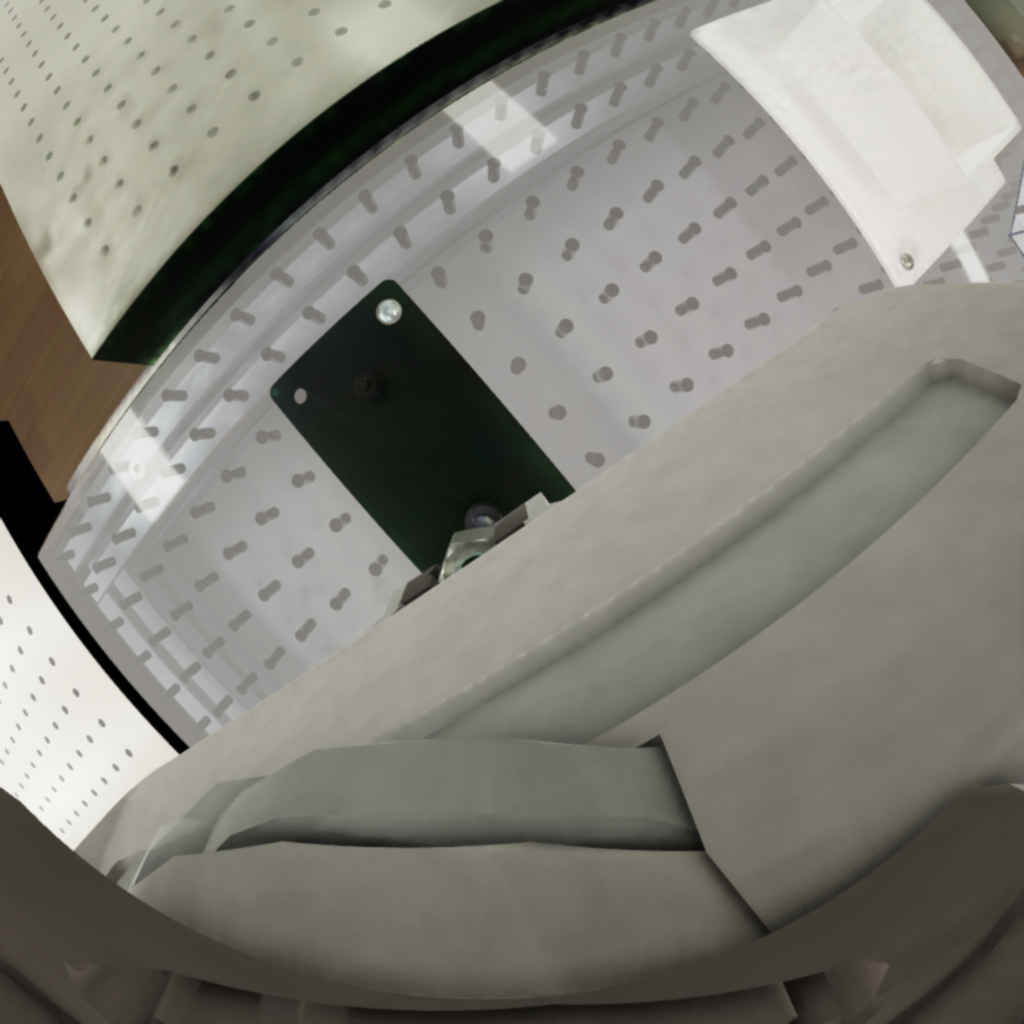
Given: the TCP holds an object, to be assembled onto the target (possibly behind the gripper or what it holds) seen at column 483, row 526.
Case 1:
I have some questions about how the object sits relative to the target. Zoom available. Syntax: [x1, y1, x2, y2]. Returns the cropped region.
[380, 520, 530, 670]
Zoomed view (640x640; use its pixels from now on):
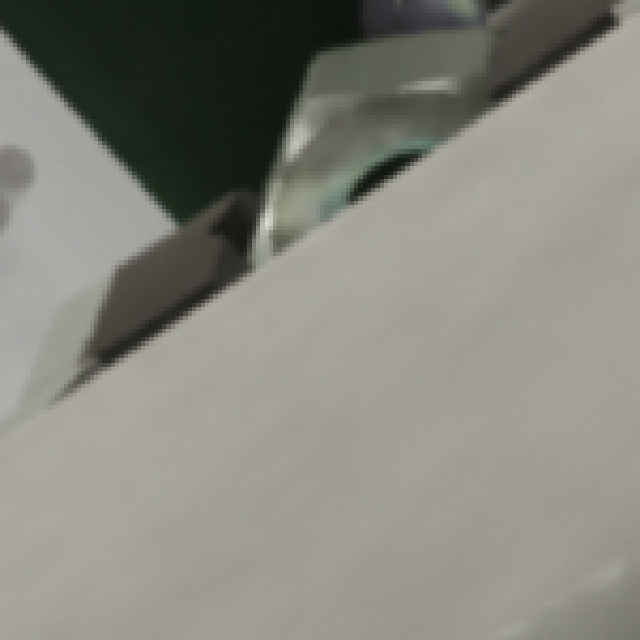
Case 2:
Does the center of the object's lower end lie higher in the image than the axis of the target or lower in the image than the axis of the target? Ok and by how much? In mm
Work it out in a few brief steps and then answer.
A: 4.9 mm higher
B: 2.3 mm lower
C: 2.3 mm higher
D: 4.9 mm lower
Leading end at [429, 176], target at [440, 28]
Gap along the axis ≈ 54.8 mm
Pushed straight on, it lands at [445, 2]
Its miss has a component of 25.8 px toward the top of the picture
Scale that way ≈ 11.27 px/mm
Offset = 25.8 / 11.27 = 2.3 mm
Answer: C
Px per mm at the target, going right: 11.5
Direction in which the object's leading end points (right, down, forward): [-0.04, -0.27, 0.96]
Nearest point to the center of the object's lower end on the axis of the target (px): [422, 211]
